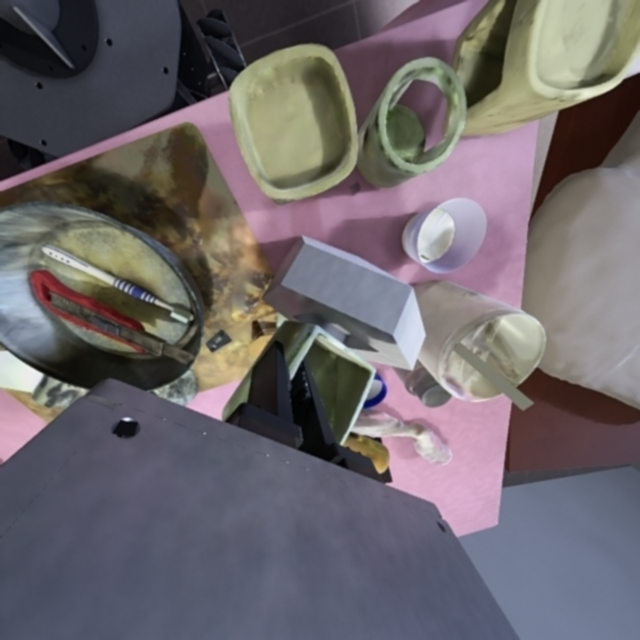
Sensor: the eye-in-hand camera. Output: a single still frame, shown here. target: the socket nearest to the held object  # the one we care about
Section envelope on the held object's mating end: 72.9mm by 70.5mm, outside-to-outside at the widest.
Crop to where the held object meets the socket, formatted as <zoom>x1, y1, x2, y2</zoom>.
<zoom>210, 210, 440, 440</zoom>
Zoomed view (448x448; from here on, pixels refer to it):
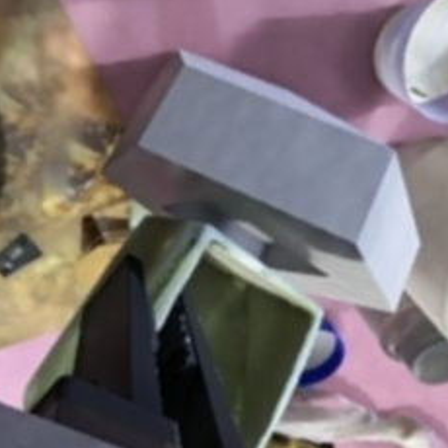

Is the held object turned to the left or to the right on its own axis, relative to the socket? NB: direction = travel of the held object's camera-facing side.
right

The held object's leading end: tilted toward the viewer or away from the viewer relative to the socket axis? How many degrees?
0°

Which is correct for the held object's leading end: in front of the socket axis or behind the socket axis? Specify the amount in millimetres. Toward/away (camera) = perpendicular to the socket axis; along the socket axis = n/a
Hard to tell from this view: somewhere between 39.0 mm in front and 18.0 mm in front. I'd look again from closer, or from another side.

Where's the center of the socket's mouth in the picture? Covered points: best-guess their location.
[237, 239]

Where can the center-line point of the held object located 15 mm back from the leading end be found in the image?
[212, 286]

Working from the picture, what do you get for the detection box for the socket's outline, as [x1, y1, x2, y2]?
[155, 197, 336, 279]

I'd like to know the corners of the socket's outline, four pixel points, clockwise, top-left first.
[155, 206], [207, 197], [336, 279], [256, 266]

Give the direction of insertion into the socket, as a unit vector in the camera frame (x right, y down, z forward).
[0.44, -0.87, 0.23]

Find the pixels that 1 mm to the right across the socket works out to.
1.9

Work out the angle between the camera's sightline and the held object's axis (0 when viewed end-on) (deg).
81

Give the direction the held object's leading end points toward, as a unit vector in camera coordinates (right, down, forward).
[0.51, -0.83, 0.22]

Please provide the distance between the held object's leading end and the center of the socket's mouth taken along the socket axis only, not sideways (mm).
15.3

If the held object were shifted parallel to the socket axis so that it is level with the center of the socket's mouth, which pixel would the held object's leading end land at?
[243, 227]

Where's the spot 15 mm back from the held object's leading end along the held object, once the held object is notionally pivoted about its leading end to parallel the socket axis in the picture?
[214, 287]
